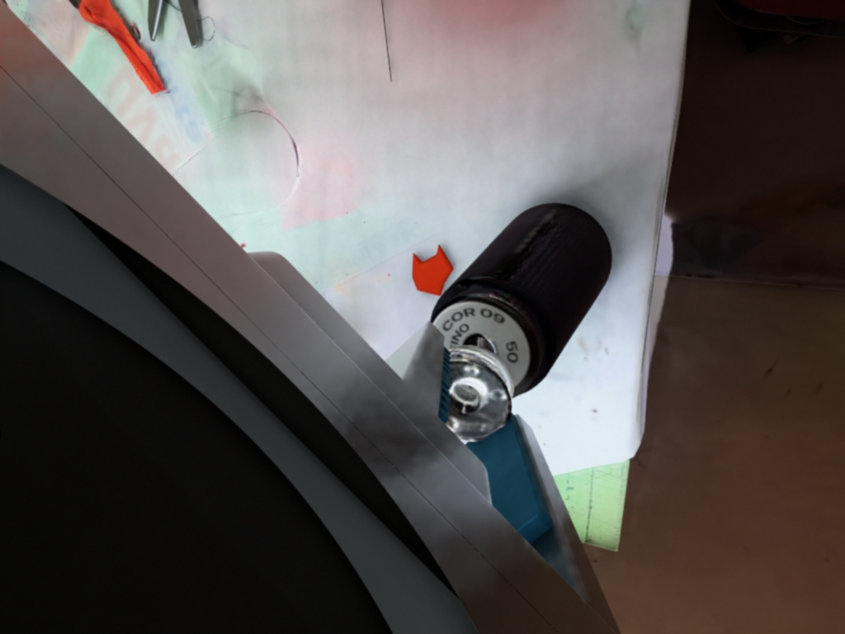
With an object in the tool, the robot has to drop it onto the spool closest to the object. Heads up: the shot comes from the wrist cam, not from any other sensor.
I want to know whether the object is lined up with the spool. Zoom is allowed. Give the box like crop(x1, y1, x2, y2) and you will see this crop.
crop(400, 250, 610, 460)
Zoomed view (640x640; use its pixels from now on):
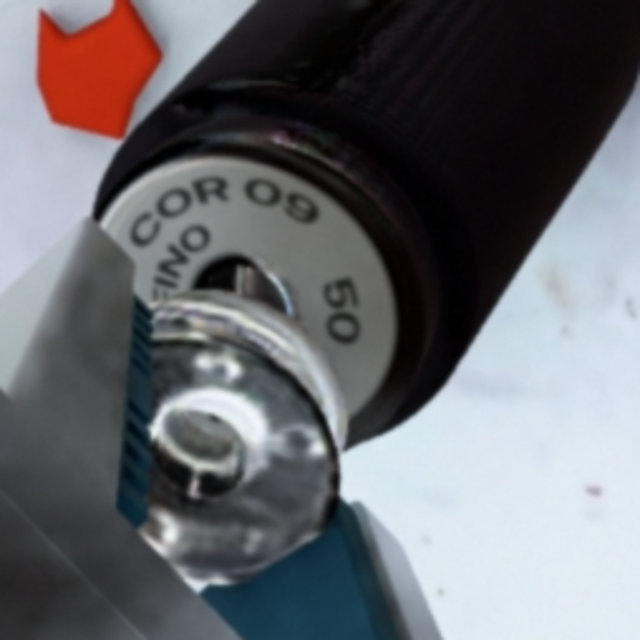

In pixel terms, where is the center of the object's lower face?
(220, 402)

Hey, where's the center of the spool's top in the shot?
(244, 307)

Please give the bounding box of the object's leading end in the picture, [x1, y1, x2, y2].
[97, 287, 347, 511]

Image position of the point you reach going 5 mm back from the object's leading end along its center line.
(208, 433)

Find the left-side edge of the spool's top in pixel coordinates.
(80, 278)

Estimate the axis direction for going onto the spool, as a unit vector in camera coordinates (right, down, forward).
[0.41, -0.32, 0.85]

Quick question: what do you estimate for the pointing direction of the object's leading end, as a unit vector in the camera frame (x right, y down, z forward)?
[0.28, -0.38, 0.88]

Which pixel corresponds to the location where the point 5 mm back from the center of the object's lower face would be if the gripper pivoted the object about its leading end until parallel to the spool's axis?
(199, 430)

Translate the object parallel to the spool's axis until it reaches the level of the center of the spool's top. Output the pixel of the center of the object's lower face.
(261, 346)

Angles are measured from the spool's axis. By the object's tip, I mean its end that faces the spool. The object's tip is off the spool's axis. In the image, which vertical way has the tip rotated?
Up

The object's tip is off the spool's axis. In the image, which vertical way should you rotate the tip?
Down

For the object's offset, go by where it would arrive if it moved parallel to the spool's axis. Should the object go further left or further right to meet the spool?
left

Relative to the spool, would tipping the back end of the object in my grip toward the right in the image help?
No

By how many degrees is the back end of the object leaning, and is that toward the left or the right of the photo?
8.0°, toward the right.

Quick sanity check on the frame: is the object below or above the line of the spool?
Below
